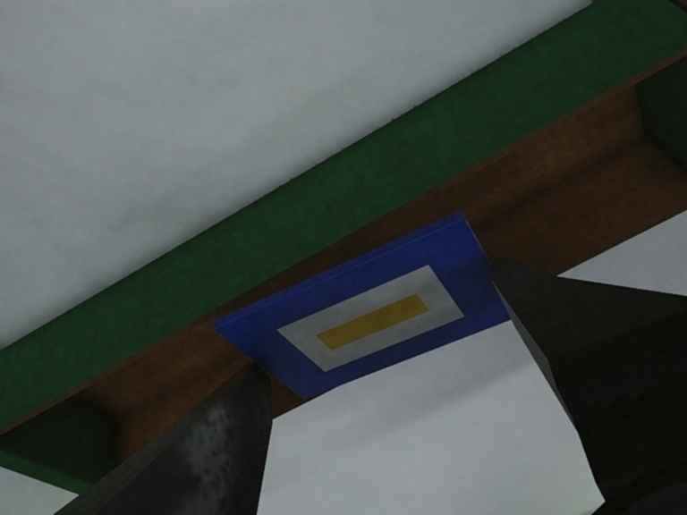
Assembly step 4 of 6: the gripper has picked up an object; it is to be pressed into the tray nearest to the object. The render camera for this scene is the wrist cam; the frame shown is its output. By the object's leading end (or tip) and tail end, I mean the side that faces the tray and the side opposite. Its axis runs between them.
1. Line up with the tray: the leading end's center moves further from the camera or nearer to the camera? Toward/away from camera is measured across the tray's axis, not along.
Further

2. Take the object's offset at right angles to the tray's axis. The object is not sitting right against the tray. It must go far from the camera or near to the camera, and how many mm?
Far from the camera, by 9.1 mm.

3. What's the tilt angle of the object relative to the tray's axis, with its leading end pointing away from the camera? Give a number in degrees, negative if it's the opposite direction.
0

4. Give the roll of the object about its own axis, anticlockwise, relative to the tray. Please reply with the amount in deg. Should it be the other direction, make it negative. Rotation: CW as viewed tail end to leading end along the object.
1
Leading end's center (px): [370, 314]
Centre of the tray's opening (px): [345, 319]
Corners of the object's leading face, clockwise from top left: [213, 320], [460, 209], [517, 308], [303, 391]
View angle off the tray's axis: 53°
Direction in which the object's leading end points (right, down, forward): [-0.11, -0.74, 0.67]
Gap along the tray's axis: 7.8 mm
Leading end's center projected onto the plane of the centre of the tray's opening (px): [362, 292]
